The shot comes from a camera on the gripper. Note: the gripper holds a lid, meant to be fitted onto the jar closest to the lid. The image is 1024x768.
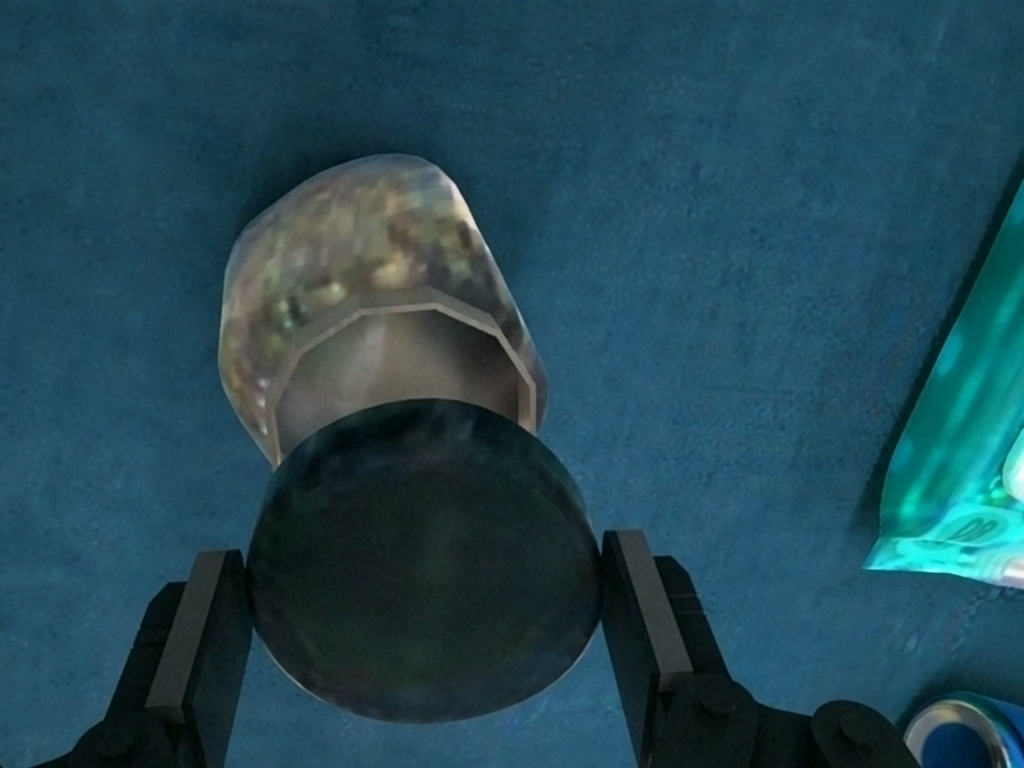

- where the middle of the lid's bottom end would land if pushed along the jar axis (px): [409, 466]
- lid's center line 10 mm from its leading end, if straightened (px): [437, 580]
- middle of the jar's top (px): [406, 431]
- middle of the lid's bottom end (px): [429, 549]
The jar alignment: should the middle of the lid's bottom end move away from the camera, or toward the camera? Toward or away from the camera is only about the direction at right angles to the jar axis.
toward
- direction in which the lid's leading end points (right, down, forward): [-0.10, -0.48, 0.87]
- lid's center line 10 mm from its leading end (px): [430, 584]
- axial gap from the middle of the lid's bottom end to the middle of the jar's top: 32.4 mm
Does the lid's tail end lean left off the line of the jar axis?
yes
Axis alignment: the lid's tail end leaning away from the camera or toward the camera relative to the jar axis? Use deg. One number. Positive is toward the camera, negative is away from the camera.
-2.2
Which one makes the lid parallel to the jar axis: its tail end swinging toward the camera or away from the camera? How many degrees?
toward, 2.2°
